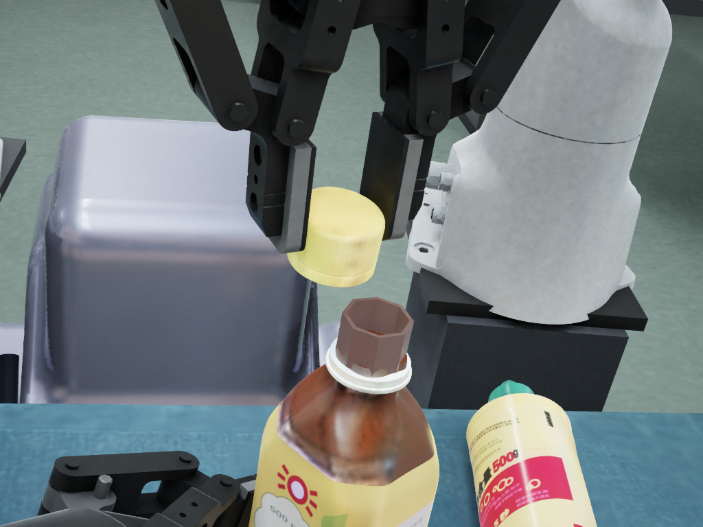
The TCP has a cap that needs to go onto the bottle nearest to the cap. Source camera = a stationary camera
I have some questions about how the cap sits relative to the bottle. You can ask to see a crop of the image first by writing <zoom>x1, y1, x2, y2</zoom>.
<zoom>170, 140, 440, 410</zoom>
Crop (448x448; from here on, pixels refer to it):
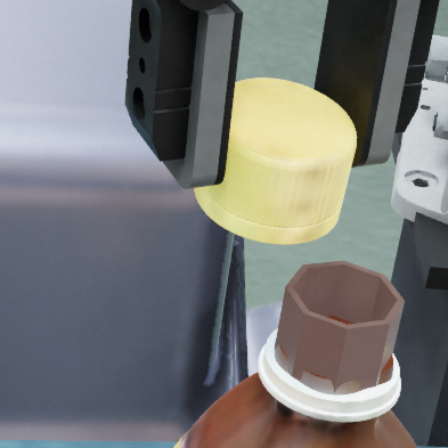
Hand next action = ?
Tilt the cap's back end 3 deg left and 6 deg away from the camera, pivoting on its leading end. Shift the cap 18.6 mm right and 1.3 mm towards the camera. Then slide it straight on.
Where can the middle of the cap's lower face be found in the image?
[268, 197]
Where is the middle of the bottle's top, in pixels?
[345, 293]
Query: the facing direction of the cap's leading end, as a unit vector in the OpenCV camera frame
[-0.19, 0.78, 0.59]
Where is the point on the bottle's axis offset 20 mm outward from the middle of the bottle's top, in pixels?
[361, 210]
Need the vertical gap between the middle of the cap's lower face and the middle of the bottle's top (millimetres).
18.5
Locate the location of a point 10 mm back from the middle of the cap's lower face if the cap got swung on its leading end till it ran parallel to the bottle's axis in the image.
[275, 153]
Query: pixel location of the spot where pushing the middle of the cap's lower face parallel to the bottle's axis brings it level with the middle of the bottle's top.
[256, 274]
